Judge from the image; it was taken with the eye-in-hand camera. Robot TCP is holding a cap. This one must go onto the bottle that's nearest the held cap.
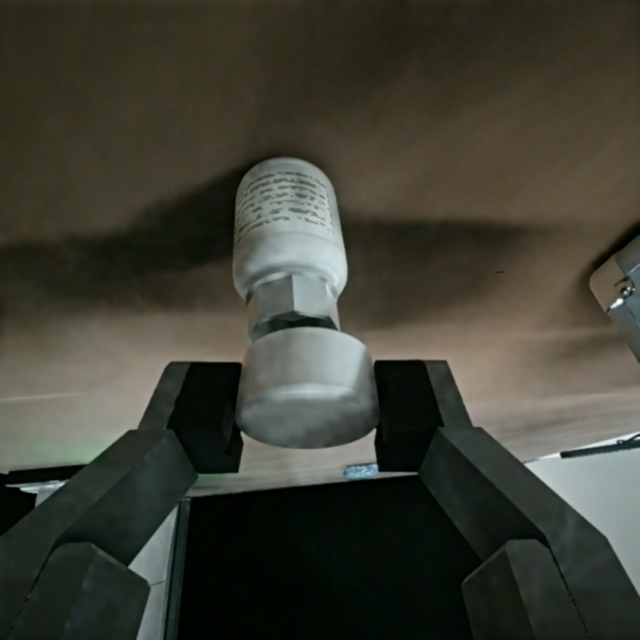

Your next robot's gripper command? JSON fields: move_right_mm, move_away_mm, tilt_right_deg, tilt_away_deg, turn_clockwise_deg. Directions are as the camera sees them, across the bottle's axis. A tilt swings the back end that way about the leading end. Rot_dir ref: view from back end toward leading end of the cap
{"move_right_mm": -2.7, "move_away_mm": 6.3, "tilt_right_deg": 4, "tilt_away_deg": 9, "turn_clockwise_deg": 0}
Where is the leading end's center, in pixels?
(308, 366)
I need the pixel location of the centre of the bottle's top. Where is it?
(294, 335)
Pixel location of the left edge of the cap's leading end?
(243, 367)
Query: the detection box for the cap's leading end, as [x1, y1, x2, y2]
[242, 326, 372, 395]
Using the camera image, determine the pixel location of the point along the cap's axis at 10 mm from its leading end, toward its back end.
(308, 406)
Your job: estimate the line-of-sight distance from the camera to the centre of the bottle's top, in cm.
8.9 cm
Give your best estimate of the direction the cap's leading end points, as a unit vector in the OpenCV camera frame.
[-0.02, -0.77, 0.64]
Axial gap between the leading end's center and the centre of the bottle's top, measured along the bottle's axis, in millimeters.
11.7 mm
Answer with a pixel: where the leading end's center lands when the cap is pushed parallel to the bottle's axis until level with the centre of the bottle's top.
(304, 322)
